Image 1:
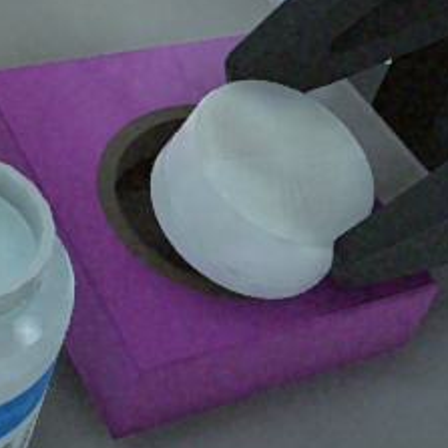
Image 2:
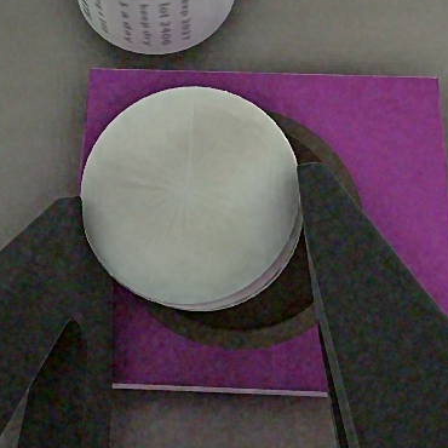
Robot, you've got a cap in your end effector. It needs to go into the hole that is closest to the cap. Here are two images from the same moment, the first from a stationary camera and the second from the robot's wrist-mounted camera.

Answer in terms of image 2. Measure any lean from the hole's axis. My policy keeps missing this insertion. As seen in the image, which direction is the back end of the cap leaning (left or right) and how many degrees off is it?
Left, 8 degrees

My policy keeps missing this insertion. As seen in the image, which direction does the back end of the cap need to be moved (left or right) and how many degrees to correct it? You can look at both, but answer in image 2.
Right, 8 degrees

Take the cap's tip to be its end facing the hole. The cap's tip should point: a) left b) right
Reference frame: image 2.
a

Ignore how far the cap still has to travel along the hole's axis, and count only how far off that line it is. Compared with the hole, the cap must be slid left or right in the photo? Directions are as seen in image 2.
Right

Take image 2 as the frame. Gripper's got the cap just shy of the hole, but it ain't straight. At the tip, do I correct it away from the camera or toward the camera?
Toward

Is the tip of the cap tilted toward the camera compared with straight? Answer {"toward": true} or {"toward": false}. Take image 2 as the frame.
{"toward": false}
